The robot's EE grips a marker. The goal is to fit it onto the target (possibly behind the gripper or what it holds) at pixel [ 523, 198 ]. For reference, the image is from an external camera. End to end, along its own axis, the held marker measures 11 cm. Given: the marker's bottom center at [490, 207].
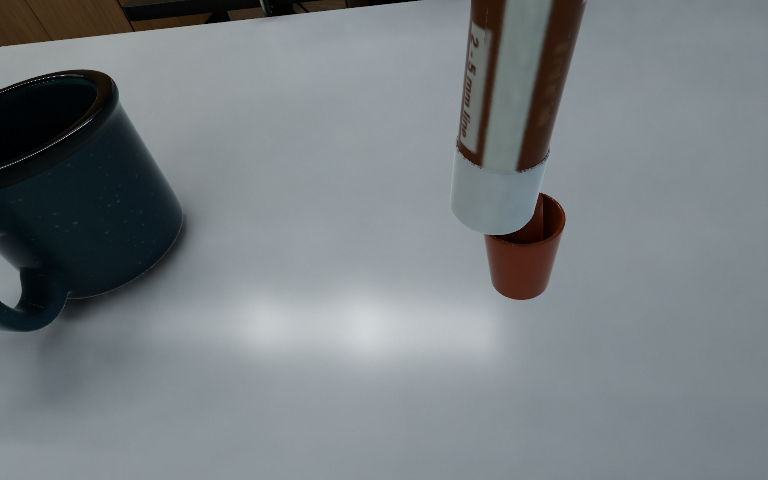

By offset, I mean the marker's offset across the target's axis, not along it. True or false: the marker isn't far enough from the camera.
True

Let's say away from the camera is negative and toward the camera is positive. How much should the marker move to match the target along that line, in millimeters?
-5.7 mm
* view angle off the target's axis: 48°
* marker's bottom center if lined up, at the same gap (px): [523, 189]

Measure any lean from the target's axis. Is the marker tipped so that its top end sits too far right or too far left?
right
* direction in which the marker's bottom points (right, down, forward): [0.03, 0.68, 0.73]
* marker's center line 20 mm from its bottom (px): [504, 129]
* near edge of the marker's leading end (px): [489, 237]
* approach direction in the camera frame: [0.17, 0.68, 0.71]
